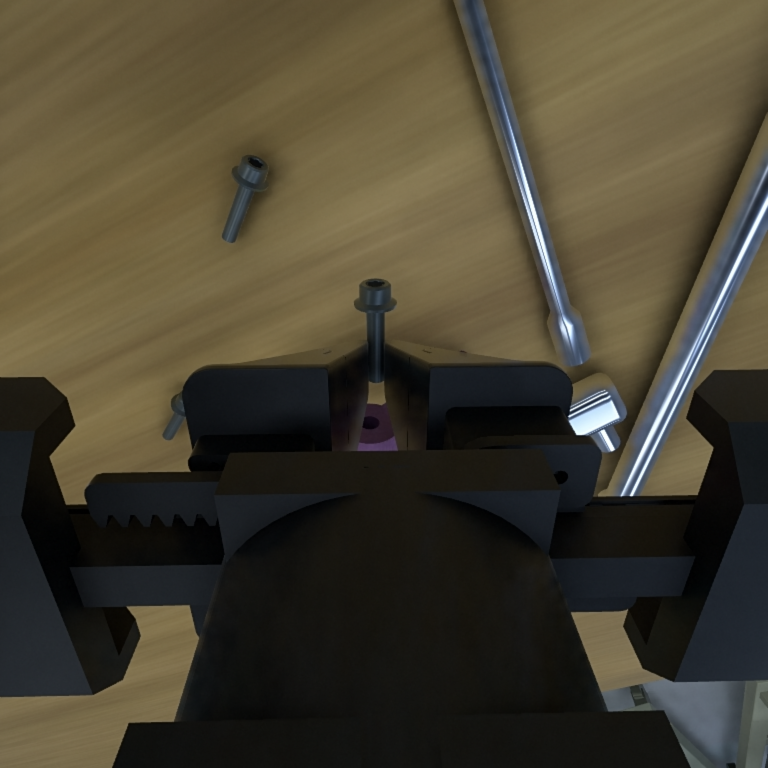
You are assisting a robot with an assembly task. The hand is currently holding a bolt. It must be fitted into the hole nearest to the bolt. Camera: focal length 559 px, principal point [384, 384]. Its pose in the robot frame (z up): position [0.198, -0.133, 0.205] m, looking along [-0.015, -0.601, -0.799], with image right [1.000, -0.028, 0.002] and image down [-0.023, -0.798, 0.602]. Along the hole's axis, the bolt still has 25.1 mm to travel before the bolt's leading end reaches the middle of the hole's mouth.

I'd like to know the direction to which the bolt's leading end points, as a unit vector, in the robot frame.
[-0.02, -0.99, 0.11]
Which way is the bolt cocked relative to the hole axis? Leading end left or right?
right
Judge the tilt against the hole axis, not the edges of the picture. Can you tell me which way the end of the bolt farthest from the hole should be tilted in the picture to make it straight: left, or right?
Right
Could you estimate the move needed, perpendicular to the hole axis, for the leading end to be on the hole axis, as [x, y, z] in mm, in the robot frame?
[-1.9, 0.1, -6.9]
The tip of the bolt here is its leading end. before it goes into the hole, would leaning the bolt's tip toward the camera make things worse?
yes
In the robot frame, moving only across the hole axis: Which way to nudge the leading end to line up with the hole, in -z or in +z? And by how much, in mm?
-z, 6.9 mm
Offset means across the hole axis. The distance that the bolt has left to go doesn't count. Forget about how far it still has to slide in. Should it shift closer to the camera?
No
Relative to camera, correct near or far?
Far
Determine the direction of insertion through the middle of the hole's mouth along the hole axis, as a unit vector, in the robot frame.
[-0.06, -1.00, 0.00]
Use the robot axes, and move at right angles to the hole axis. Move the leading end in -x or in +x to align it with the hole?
-x
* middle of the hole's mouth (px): [369, 422]
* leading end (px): [376, 379]
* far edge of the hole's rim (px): [369, 416]
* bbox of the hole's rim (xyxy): [359, 416, 379, 429]
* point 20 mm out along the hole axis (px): [370, 378]
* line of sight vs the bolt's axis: 60°
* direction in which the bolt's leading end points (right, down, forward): [0.01, 0.86, 0.51]
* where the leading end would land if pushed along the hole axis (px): [374, 435]
